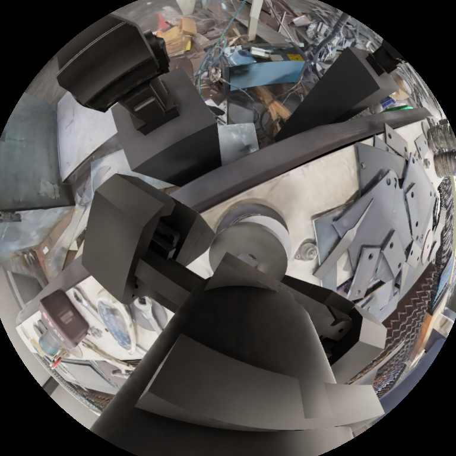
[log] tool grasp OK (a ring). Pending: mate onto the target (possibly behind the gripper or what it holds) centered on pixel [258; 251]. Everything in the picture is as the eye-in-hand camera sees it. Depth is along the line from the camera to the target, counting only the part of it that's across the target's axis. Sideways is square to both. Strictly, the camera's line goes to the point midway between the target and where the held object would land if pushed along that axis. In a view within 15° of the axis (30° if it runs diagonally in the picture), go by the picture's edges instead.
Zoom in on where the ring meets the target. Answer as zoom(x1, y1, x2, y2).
zoom(150, 170, 330, 350)
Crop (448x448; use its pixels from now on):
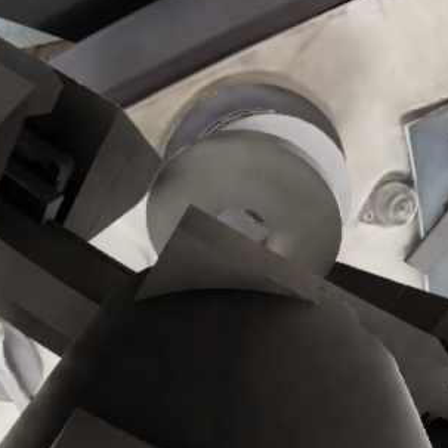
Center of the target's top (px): (269,203)
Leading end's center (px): (244,221)
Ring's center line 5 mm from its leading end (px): (241,228)
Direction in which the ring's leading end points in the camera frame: [0.27, -0.33, 0.90]
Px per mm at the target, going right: 2.4
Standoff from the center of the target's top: 15.8 mm
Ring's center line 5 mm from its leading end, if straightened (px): (245,226)
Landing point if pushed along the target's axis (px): (239,209)
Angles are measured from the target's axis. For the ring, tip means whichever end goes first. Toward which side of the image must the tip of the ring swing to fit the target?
Left
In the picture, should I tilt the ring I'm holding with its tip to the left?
Yes
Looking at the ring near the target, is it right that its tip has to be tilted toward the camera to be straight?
No
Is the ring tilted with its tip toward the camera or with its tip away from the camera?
It's tilted 2° with its tip toward the camera.
